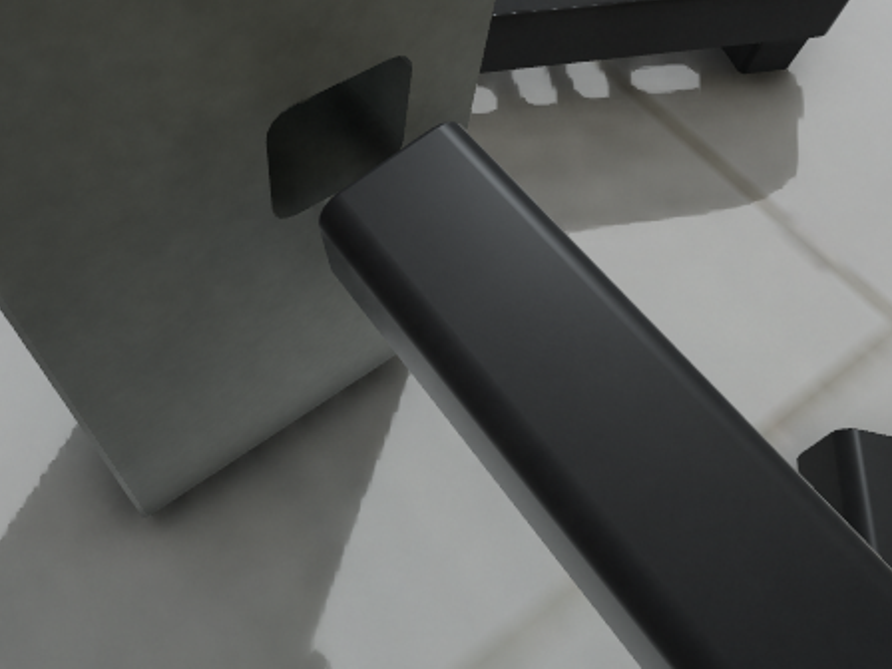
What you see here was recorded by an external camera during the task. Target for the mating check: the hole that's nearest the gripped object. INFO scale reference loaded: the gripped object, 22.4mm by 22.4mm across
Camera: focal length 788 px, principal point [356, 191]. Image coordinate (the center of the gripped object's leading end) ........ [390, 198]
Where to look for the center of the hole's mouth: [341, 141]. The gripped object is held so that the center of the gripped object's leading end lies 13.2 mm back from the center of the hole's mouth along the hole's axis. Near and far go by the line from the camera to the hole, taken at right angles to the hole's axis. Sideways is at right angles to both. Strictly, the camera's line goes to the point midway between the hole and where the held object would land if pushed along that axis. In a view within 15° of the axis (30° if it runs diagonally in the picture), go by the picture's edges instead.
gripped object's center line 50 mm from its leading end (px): [671, 523]
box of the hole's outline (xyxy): [263, 46, 414, 226]
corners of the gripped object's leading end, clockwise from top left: [311, 208], [458, 108], [453, 190], [331, 277]
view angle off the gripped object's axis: 68°
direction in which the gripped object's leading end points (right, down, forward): [-0.59, -0.70, 0.41]
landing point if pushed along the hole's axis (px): [335, 136]
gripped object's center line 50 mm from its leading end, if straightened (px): [677, 520]
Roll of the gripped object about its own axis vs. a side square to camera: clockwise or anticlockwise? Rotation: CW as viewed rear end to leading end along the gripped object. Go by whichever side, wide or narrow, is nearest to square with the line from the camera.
clockwise
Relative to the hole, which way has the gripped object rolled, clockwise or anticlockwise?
anticlockwise
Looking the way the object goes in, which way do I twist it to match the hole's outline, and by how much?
Clockwise, 11°
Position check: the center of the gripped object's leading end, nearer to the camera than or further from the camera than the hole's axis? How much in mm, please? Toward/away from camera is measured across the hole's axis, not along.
nearer, 2.0 mm
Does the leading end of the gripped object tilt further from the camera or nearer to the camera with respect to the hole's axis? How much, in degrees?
nearer, 4°
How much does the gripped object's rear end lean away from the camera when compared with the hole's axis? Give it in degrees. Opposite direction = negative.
4
